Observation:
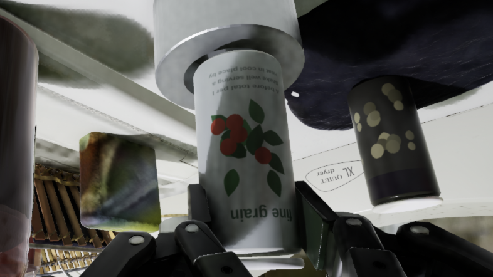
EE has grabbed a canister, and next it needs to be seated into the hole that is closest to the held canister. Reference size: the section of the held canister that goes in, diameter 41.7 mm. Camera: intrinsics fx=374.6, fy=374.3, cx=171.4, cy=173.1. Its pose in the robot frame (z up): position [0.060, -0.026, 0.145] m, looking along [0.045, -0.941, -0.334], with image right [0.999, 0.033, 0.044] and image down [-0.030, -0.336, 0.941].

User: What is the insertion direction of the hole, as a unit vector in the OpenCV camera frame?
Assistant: [-0.04, -0.94, 0.33]
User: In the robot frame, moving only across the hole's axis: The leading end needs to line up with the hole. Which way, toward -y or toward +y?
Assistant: -y
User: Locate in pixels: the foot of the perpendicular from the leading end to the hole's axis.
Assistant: [228, 83]
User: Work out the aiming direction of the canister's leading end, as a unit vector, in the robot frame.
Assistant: [0.02, 0.10, -0.99]
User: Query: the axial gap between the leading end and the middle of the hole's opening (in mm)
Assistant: 4 mm
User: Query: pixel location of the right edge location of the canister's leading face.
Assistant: [280, 66]
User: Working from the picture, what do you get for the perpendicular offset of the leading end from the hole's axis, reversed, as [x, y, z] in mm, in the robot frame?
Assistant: [-1.9, -9.6, 0.0]
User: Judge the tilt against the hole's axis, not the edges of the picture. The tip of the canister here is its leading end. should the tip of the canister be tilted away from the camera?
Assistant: yes
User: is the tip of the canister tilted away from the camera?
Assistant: no
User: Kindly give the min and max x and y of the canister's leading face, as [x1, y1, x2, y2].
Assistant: [194, 47, 279, 90]
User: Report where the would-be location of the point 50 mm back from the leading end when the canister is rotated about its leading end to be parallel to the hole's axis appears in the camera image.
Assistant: [248, 169]
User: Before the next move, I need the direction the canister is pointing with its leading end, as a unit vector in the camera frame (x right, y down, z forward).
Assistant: [-0.02, -0.97, 0.24]
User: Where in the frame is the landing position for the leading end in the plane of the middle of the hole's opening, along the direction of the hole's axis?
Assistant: [235, 65]
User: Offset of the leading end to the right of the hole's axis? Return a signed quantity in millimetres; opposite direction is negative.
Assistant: 4
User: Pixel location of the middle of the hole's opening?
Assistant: [228, 76]
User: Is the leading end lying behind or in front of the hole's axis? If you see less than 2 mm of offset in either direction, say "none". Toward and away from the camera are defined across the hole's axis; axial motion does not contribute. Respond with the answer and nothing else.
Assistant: in front
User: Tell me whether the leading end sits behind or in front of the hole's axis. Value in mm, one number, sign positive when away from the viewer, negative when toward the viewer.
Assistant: -9
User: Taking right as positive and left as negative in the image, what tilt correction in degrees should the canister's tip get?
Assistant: -2.7°
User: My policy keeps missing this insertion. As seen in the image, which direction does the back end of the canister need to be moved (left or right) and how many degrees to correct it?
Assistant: Right, 2.7 degrees
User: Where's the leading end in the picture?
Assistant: [236, 71]
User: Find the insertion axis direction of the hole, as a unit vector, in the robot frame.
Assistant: [0.00, 0.00, -1.00]
